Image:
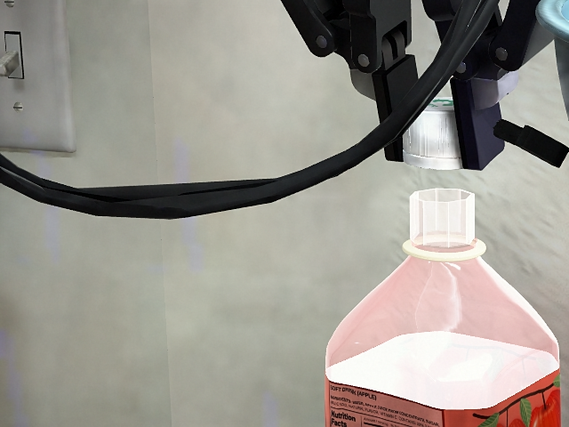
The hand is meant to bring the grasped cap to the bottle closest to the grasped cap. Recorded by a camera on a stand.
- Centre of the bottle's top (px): (441,195)
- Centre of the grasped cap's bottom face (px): (444,162)
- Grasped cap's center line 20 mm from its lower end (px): (443,111)
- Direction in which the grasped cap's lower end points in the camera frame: [0.04, 0.97, 0.24]
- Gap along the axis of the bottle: 1.23 cm
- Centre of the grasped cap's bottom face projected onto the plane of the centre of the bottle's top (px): (444,192)

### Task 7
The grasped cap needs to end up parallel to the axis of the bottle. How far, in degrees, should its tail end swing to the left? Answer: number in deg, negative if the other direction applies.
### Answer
-1

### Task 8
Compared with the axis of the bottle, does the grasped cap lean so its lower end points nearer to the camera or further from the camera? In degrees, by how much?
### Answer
0°

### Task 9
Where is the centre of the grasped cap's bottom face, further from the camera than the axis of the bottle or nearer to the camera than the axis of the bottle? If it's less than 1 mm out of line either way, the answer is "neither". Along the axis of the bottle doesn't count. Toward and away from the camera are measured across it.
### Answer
Further

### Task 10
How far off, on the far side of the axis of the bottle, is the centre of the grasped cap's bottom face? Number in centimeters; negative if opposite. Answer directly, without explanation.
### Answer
0.39

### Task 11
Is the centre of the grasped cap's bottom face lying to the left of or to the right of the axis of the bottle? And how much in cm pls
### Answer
Right, 0.10 cm
